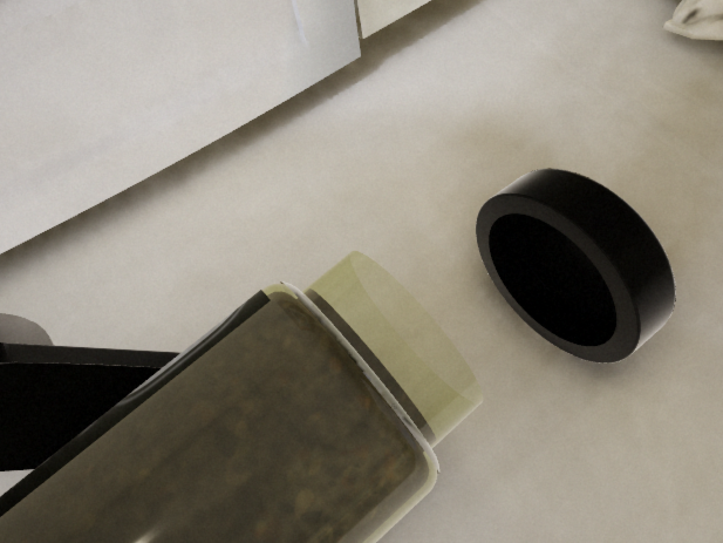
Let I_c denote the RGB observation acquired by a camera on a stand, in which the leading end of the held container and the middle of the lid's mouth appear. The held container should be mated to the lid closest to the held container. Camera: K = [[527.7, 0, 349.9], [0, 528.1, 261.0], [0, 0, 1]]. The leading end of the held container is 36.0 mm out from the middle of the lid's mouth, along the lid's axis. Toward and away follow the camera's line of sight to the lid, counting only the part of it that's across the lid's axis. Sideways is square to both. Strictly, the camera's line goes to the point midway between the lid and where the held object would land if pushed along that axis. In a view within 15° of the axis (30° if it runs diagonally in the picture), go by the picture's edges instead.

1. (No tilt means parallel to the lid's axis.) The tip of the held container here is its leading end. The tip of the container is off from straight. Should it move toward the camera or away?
away
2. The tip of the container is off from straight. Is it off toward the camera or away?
toward
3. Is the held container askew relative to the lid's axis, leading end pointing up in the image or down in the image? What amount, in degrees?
up, 4 degrees
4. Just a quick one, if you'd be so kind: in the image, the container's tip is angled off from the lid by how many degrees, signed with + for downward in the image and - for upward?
-4°
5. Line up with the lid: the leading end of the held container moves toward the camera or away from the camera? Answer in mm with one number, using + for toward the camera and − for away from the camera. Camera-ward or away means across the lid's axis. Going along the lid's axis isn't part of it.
-16.8
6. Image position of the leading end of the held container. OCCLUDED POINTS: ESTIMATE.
(411, 326)
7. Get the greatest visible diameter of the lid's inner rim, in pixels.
165 px
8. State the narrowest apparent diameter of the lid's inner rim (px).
83 px
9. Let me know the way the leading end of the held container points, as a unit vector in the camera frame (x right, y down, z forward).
[0.77, -0.62, 0.17]
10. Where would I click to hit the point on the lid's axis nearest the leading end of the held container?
(422, 378)
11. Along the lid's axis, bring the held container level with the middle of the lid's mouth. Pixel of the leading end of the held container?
(553, 221)
